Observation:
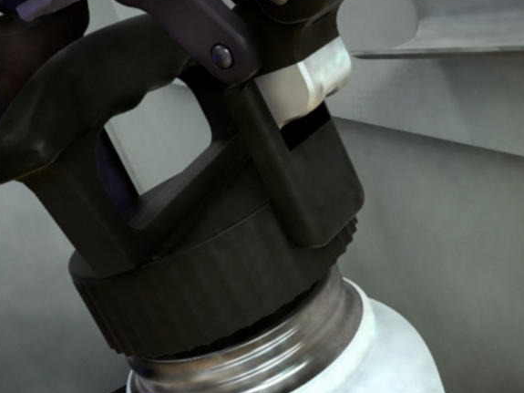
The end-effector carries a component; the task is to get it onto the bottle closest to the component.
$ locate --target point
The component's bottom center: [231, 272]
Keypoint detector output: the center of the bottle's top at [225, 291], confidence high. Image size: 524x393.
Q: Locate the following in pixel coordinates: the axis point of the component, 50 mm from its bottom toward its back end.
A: [136, 93]
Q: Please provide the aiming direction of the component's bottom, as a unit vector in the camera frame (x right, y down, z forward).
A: [0.42, 0.86, 0.31]
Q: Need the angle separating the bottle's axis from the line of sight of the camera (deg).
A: 65.0°
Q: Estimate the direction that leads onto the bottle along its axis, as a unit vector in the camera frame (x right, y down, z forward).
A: [0.33, 0.87, 0.36]
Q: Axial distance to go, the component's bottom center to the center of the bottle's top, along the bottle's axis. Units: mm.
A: 6.0 mm
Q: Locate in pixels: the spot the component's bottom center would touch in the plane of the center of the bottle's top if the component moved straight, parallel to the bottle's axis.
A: [240, 292]
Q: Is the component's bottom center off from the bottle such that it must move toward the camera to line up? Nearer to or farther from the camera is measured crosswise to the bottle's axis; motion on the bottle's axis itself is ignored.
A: No
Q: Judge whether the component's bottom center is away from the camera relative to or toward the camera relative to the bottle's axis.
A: Toward
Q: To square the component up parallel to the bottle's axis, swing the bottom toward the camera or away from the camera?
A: Away
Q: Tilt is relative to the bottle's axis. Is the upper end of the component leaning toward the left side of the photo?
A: Yes
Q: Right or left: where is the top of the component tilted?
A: left
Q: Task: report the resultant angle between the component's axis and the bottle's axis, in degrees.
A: 5.8°
